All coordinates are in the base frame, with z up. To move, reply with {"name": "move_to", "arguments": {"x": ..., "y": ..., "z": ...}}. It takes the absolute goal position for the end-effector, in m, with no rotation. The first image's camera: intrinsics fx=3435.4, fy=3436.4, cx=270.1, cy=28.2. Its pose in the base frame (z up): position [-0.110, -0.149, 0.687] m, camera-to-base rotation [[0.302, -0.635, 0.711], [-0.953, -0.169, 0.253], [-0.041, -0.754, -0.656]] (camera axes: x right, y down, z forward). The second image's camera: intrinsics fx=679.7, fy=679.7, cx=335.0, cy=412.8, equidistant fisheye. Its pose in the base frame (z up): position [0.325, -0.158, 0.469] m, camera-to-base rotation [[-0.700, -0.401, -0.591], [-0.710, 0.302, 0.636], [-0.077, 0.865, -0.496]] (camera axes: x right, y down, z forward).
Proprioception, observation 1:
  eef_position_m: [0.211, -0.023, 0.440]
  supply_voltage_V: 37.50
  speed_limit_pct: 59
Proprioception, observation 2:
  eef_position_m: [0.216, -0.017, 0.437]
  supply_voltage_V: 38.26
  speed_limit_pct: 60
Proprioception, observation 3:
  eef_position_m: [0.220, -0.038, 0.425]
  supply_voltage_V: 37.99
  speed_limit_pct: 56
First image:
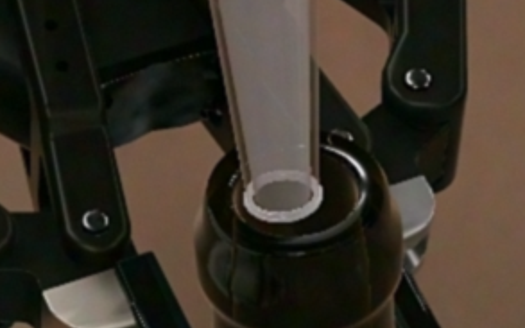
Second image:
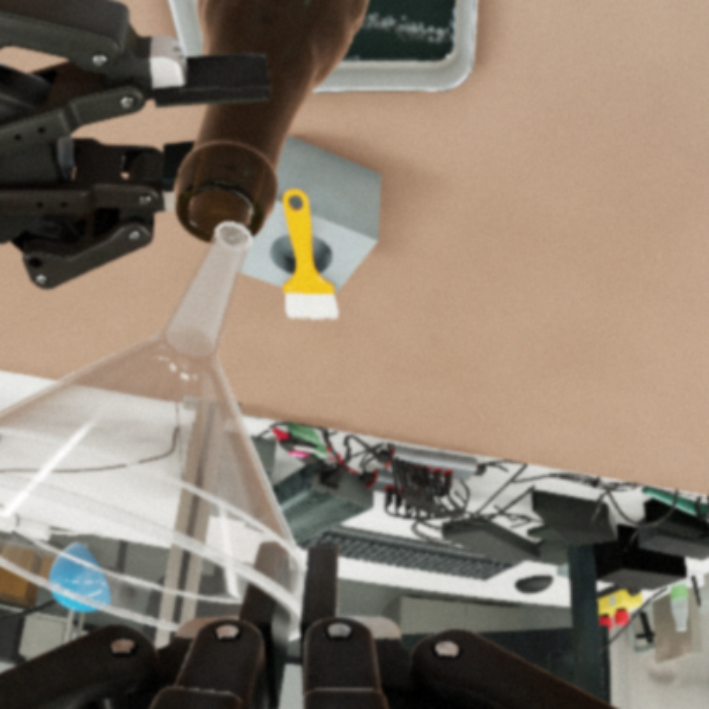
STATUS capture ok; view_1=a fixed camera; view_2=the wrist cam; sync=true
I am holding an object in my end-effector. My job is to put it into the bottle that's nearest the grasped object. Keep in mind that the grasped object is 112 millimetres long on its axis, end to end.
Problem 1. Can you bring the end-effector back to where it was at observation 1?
{"name": "move_to", "arguments": {"x": 0.211, "y": -0.023, "z": 0.440}}
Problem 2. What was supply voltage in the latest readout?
37.99 V
